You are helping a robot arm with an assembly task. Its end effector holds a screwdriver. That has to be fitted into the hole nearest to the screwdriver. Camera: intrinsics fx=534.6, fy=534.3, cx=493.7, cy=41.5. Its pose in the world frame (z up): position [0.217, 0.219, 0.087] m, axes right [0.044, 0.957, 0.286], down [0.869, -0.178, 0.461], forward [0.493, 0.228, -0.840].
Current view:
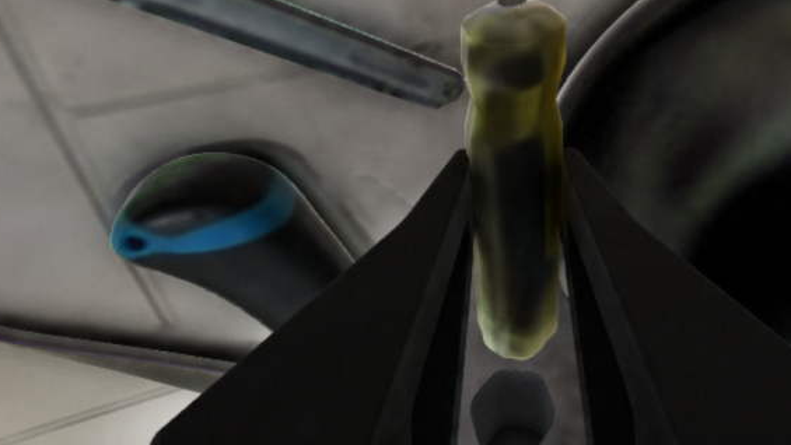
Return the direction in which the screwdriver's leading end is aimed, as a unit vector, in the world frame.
[1.00, -0.03, 0.07]
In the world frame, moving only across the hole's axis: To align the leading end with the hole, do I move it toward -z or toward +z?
+z
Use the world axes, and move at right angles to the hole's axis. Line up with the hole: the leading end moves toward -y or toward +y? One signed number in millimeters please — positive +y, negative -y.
-2.6
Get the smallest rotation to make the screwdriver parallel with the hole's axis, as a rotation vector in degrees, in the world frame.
[0, 4, 2]
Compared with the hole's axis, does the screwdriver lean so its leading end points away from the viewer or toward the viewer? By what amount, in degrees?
toward, 4 deg
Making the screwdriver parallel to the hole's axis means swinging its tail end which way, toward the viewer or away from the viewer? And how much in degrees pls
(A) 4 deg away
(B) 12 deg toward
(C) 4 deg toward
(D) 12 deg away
C
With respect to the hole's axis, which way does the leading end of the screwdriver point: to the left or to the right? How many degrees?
left, 1 deg
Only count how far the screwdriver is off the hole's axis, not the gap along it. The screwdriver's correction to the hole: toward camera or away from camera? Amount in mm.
Toward camera, 1.5 mm.
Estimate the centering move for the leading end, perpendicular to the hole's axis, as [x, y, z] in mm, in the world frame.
[0.0, -2.6, 0.8]
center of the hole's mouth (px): (512, 409)
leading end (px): (517, 336)
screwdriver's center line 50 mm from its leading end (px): (513, 179)
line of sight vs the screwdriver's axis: 36 deg
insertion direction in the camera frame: [0.04, 0.87, 0.49]
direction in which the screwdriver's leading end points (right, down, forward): [0.04, 0.90, 0.43]
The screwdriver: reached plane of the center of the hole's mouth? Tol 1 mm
no
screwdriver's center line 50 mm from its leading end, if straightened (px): (512, 192)
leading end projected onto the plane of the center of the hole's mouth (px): (520, 403)
